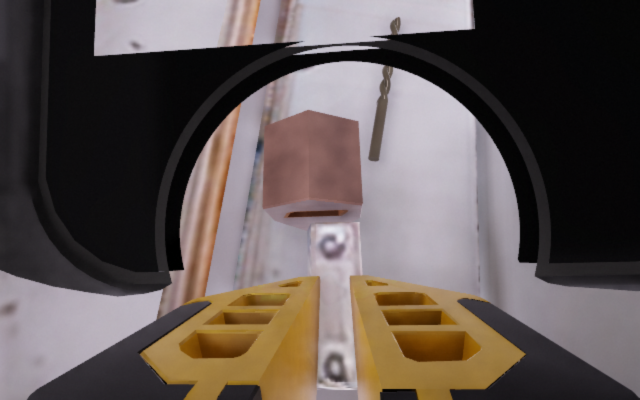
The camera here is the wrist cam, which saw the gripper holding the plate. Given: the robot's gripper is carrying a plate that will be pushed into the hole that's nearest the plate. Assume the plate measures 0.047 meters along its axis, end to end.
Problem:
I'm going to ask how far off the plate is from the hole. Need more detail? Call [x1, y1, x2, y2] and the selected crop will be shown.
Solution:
[210, 160, 450, 400]
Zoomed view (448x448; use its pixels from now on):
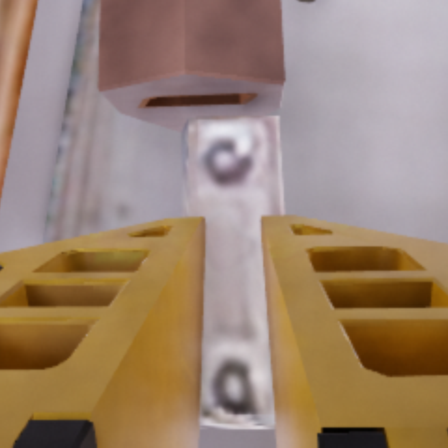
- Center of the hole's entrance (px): (195, 100)
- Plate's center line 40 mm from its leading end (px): (237, 379)
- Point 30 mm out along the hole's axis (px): (198, 286)
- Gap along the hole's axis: 3 mm
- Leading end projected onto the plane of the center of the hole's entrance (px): (228, 100)
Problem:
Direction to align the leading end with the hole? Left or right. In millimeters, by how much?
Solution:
Left, 6 mm
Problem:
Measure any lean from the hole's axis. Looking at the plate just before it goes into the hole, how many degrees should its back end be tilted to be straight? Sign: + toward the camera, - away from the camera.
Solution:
-6°
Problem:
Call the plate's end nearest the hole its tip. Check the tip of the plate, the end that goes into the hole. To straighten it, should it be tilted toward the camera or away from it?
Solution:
Toward the camera
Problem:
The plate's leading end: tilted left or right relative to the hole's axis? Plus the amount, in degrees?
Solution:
0°
